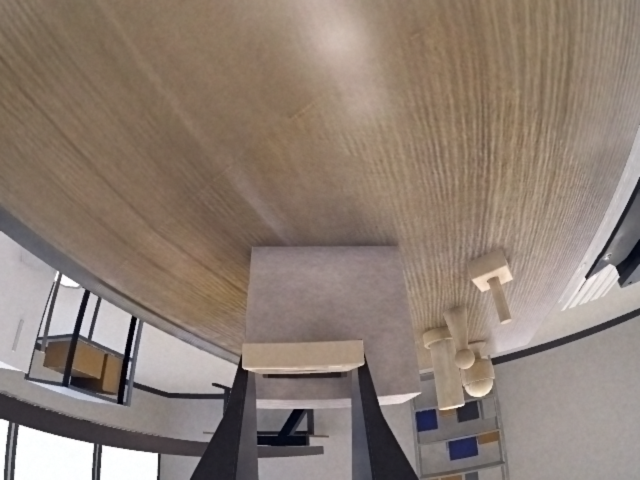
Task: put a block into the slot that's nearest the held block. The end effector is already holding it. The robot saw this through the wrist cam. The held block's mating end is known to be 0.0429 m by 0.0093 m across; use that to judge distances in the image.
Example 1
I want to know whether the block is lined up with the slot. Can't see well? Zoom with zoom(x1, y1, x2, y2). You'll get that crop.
zoom(210, 250, 380, 420)
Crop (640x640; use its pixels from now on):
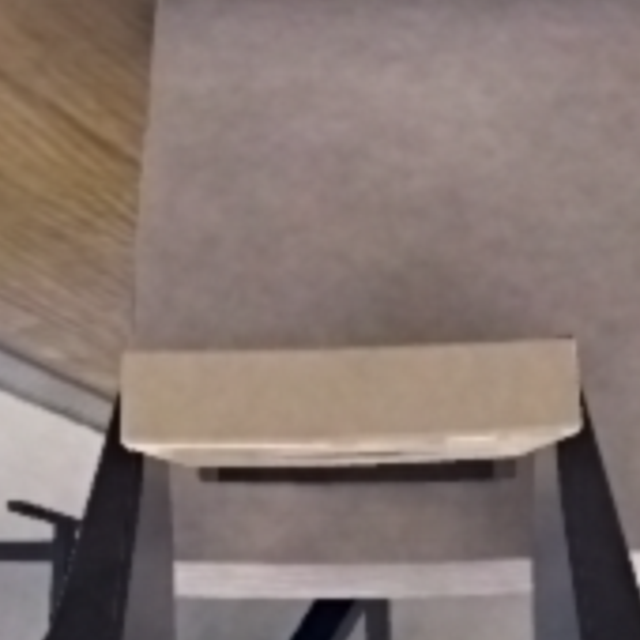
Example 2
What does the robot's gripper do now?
Tilt the block's rear end 10° up in the image, pivoting on its leading end. Move the block 0.5 mm right and 0.5 mm up in the image. Then push it straight in.
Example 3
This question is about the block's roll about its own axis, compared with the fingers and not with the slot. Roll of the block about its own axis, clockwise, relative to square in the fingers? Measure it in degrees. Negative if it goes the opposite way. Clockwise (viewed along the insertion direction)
-2
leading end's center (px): (352, 428)
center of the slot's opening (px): (356, 448)
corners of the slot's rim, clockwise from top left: (199, 413), (513, 411), (517, 479), (197, 482)
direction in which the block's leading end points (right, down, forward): [-0.05, 0.43, 0.90]
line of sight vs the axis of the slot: 13°
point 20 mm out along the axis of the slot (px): (357, 412)
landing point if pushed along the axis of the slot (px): (353, 452)
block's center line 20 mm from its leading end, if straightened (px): (352, 385)
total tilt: 10°
